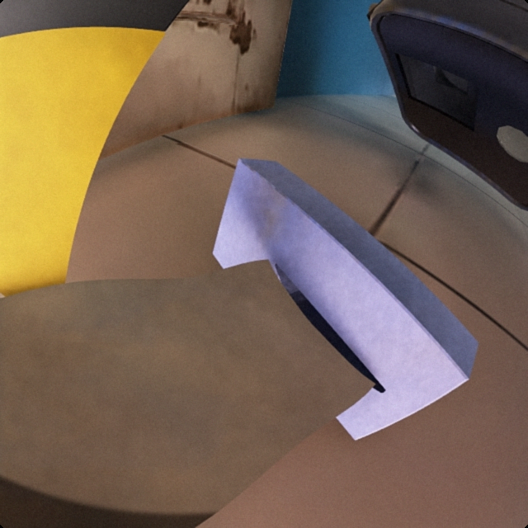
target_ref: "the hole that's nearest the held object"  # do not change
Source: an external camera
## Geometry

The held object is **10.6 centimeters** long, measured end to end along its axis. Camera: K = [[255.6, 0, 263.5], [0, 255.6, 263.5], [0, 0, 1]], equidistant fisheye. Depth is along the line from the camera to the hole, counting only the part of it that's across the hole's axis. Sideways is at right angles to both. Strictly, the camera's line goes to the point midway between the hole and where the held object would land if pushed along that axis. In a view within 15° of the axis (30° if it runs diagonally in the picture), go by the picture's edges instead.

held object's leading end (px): [315, 321]
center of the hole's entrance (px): [323, 328]
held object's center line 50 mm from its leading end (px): [168, 371]
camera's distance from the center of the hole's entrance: 8.7 cm
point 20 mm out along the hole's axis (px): [279, 353]
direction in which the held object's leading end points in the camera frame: [0.73, -0.07, 0.68]
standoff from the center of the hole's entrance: 2 mm
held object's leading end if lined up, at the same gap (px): [319, 330]
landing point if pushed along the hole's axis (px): [319, 318]
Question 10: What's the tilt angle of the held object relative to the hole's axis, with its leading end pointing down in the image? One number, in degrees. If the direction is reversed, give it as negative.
3.5
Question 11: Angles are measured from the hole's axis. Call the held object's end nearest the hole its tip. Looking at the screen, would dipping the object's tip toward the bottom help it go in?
No
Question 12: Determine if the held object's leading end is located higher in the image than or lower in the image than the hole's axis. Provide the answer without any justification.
higher
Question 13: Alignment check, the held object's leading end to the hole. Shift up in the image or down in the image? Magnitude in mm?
down, 3 mm
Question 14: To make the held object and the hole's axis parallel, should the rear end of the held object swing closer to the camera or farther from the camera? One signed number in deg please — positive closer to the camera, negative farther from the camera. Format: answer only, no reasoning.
-7.4
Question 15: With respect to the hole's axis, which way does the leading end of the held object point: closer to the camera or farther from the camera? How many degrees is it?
farther, 7.4°
